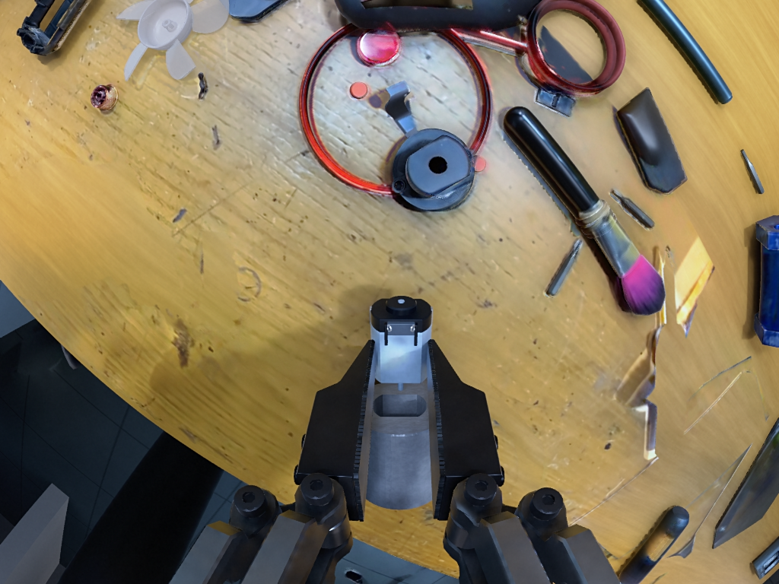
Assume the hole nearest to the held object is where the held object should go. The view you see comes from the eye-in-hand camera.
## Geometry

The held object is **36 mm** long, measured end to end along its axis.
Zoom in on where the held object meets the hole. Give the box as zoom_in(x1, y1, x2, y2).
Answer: zoom_in(300, 260, 500, 460)
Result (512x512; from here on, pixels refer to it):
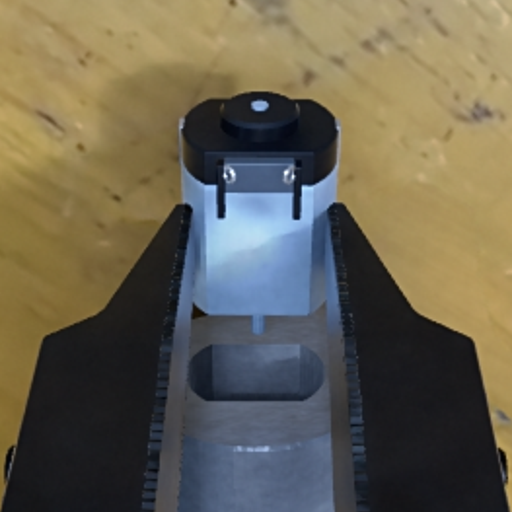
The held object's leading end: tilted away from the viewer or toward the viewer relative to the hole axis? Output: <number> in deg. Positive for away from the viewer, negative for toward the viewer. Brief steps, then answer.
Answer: Leading end at (257,331)
30 mm back along its center line: (259,147)
If it were straight, that would be at (256,134)
The difference has a component of 11.4 px toward the viewer
At about 2.71 px/mm, that's 11.4 / 2.71 = 4.2 mm
Its back end leans asin(4.2 / 30) = 8° that way, so its leading end points away from the viewer
Answer: 8
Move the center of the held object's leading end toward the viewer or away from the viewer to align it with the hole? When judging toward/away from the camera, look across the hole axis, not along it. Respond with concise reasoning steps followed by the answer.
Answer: Leading end at (257,331), hole at (255,371)
Gap along the axis ≈ 8.9 mm
Pushed straight in, it lands at (258,383)
Its miss has a component of 11.3 px toward the viewer
Scale that way ≈ 3.71 px/mm
Offset = 11.3 / 3.71 = 3.0 mm
Answer: Away
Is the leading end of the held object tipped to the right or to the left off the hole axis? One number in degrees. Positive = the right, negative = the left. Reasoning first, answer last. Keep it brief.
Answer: Leading end at (257,331)
30 mm back along its center line: (259,147)
If it were straight, that would be at (256,134)
The difference has a component of 2.7 px to the right
At about 7.75 px/mm, that's 2.7 / 7.75 = 0.3 mm
Its back end leans asin(0.3 / 30) = 1° that way, so its leading end points to the left
Answer: -1
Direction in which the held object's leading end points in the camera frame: [0.01, 0.90, 0.43]
